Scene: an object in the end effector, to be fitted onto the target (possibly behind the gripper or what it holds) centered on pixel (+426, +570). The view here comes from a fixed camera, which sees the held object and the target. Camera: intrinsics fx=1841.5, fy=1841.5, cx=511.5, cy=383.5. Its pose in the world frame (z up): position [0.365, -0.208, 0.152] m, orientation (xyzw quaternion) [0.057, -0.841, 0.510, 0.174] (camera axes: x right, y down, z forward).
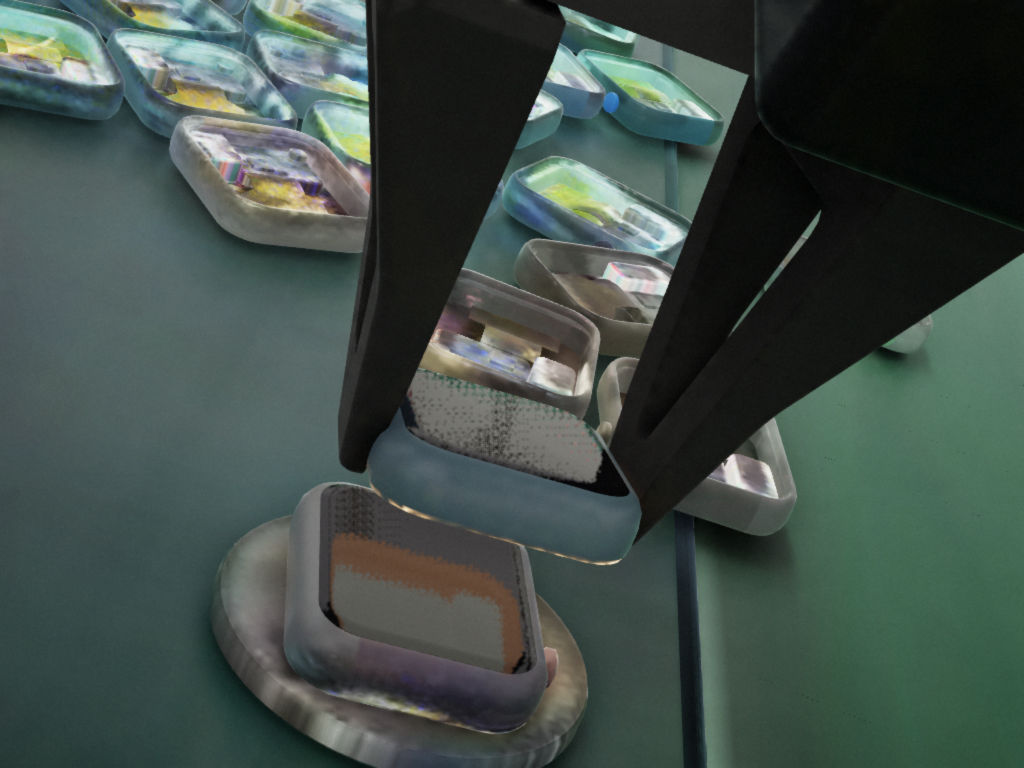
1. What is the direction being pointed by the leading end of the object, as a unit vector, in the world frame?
[0.00, 0.21, -0.98]

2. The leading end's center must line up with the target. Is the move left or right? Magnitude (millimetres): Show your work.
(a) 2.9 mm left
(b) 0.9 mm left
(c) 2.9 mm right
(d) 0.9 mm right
Leading end at [484, 486], target at [426, 570]
Gap along the axis ≈ 15.3 mm
Pushed straight on, it lands at [447, 573]
Its miss has a component of 20.1 px right
Scale that way ≈ 6.99 px/mm
Offset = 20.1 / 6.99 = 2.9 mm
Final answer: a

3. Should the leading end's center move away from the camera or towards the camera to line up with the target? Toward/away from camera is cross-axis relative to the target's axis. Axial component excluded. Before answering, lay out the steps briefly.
Leading end at [484, 486], target at [426, 570]
Gap along the axis ≈ 15.3 mm
Pushed straight on, it lands at [447, 573]
Its miss has a component of 5.7 px away from the camera
Scale that way ≈ 3.63 px/mm
Offset = 5.7 / 3.63 = 1.6 mm
Final answer: towards

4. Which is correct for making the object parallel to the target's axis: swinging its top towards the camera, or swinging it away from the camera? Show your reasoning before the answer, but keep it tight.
Leading end at [484, 486]
10 mm back along its center line: [507, 420]
If it were straight, that would be at [509, 427]
The difference has a component of 6.5 px away from the camera
At about 3.18 px/mm, that's 6.5 / 3.18 = 2.0 mm
Its top leans asin(2.0 / 10) = 12° that way, so its leading end points towards the camera
Final answer: towards

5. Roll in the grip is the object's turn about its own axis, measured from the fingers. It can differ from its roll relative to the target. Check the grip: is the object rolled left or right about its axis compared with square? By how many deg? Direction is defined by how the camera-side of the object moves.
left, 1°

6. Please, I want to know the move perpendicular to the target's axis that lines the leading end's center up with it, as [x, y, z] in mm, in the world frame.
[3.2, 0.8, 0.0]

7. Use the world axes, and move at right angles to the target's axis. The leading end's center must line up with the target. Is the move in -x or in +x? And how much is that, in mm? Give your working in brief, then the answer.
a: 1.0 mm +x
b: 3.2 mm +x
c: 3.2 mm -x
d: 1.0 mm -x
Move right ≈ -2.9 mm, along [-0.97, 0.26, 0.00]
Move away from the camera ≈ -1.6 mm, along [-0.26, -0.97, 0.00]
x: -2.9 × -0.97 + -1.6 × -0.26 = 3.2 mm
Final answer: b

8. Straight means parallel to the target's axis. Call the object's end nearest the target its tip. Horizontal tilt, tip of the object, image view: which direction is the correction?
Left

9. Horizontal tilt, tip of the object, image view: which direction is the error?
Right

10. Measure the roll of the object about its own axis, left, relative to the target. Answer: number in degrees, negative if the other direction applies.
1

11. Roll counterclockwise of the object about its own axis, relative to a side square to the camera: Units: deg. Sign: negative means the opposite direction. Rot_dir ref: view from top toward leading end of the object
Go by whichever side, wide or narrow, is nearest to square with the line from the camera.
13
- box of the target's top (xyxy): [312, 478, 543, 674]
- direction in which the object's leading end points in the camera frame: [-0.32, 0.92, 0.22]
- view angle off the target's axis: 59°
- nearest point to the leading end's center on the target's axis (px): [463, 483]
